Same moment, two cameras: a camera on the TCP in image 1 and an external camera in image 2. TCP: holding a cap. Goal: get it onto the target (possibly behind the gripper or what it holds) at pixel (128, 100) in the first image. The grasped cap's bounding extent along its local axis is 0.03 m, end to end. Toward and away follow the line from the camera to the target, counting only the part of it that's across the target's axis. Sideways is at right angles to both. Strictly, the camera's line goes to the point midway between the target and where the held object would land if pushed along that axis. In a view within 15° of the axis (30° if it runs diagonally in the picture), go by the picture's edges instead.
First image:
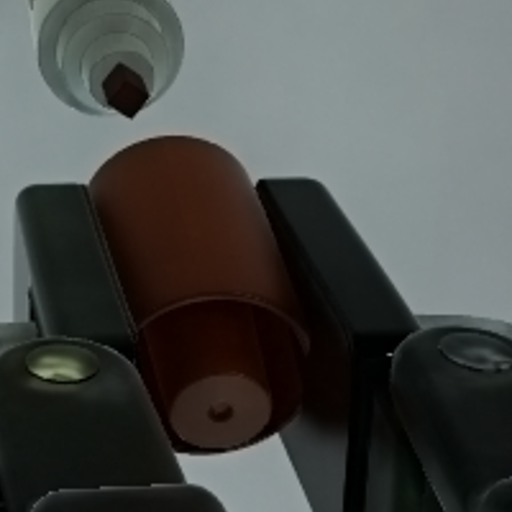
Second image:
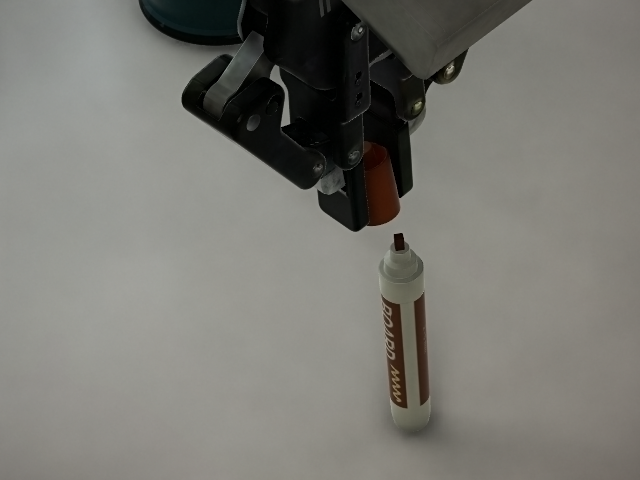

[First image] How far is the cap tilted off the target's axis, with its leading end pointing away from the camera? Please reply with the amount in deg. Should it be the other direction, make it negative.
-11
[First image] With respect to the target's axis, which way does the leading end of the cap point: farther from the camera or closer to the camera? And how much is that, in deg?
11 degrees closer
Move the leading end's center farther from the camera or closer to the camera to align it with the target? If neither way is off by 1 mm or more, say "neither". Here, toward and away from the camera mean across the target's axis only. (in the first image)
Closer
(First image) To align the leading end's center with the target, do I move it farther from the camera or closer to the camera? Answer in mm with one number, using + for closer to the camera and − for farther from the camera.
8.3
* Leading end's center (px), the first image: [167, 205]
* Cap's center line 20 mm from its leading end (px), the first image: [200, 333]
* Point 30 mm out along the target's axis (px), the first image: [170, 218]
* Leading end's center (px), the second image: [377, 211]
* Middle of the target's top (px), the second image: [398, 236]
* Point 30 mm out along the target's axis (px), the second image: [394, 179]
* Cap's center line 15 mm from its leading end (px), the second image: [368, 180]
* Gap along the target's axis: 10.5 mm
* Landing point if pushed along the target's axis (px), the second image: [379, 230]
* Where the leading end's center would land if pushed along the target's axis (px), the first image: [153, 165]
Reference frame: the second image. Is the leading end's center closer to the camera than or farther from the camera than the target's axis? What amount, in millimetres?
3.7 mm farther
